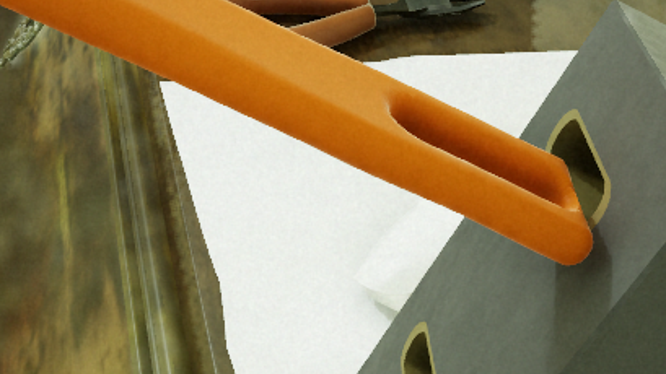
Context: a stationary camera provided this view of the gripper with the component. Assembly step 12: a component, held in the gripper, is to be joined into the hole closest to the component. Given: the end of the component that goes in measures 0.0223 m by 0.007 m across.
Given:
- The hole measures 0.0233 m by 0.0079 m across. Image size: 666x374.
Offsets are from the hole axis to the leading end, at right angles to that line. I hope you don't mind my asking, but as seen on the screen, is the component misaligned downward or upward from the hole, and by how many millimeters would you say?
Downward, 6.2 mm
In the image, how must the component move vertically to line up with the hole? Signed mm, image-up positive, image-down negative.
+6.2 mm
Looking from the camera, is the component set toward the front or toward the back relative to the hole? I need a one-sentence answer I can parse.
It is set toward the front.
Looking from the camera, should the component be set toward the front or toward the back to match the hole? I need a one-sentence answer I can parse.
It should be set toward the back.
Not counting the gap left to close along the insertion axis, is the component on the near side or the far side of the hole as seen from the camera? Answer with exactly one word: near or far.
near
